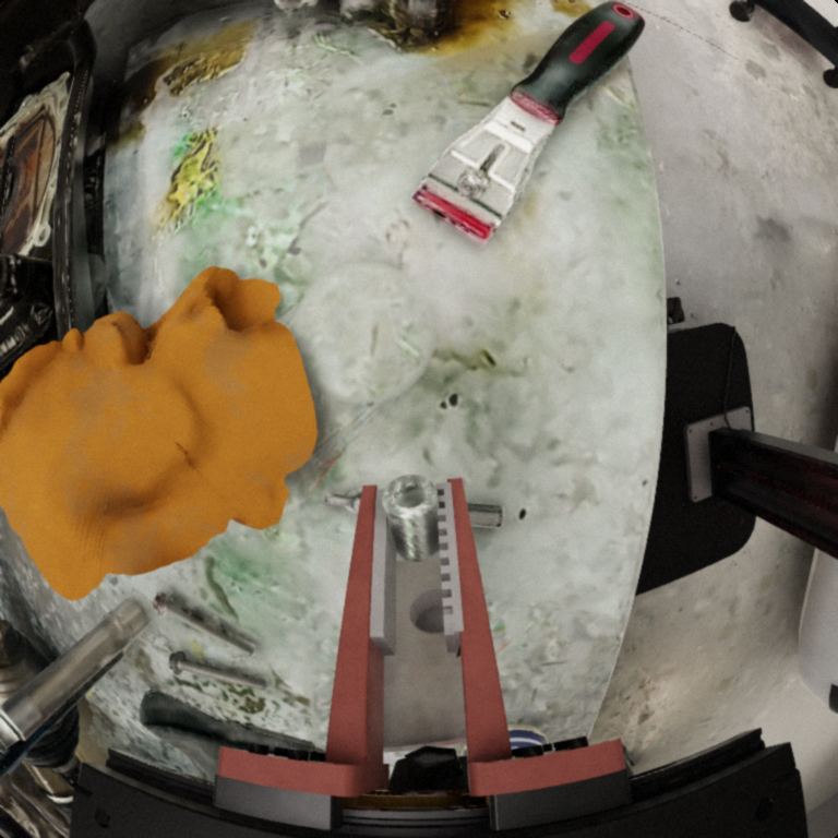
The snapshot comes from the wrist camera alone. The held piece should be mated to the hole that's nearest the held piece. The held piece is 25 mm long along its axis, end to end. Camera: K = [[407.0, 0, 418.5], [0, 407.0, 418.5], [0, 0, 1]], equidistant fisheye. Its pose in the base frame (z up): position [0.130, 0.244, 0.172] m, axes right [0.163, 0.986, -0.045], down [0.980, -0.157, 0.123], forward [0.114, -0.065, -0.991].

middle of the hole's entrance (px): (435, 612)
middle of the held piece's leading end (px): (419, 544)
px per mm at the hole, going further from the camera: 2.5
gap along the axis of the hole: 37 mm
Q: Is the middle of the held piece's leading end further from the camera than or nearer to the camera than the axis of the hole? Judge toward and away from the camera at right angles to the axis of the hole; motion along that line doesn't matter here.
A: further
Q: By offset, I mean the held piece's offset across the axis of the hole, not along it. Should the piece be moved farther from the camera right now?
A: No
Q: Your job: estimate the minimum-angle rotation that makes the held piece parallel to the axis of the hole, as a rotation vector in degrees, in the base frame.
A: [0, -5, 1]
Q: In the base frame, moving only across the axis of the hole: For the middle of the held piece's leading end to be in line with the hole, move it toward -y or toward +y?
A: +y
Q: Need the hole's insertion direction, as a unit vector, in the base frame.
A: [0.84, -0.04, -0.54]
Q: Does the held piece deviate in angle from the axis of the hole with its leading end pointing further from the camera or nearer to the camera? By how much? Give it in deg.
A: further, 5°
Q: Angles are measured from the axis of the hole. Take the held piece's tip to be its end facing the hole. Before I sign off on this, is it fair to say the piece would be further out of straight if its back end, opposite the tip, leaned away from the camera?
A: No
